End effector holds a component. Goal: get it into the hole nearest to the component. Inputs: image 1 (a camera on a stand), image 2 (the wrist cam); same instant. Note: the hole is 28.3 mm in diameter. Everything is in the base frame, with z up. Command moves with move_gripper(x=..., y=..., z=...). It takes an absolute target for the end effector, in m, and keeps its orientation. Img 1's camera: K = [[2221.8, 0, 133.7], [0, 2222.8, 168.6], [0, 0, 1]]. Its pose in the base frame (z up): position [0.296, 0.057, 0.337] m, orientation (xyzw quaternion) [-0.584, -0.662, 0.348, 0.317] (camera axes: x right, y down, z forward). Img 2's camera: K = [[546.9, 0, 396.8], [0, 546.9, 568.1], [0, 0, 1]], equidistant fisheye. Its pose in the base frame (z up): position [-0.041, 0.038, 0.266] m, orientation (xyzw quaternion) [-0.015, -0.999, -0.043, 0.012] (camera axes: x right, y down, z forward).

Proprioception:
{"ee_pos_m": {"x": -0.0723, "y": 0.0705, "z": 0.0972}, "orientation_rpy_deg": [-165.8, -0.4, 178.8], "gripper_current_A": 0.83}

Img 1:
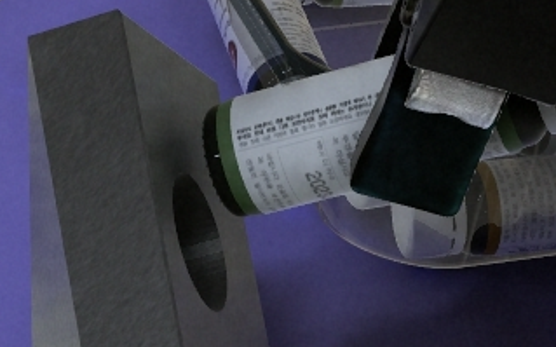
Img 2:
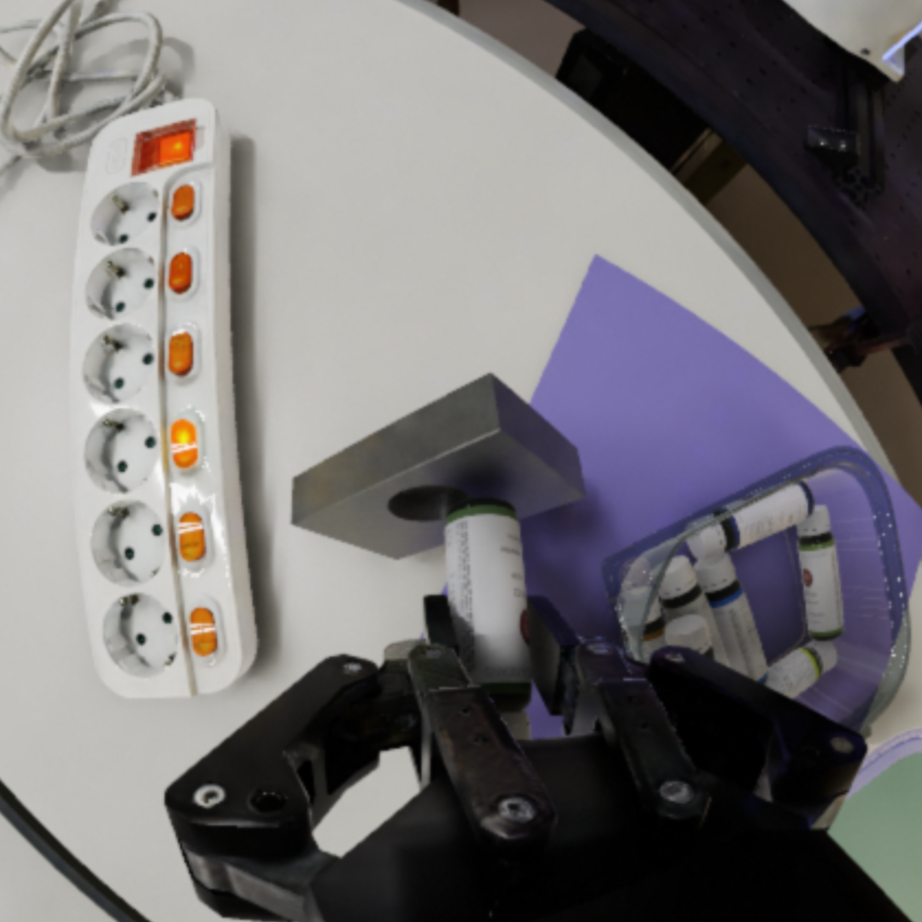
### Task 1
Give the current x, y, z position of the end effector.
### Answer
{"x": -0.0723, "y": 0.0705, "z": 0.0972}
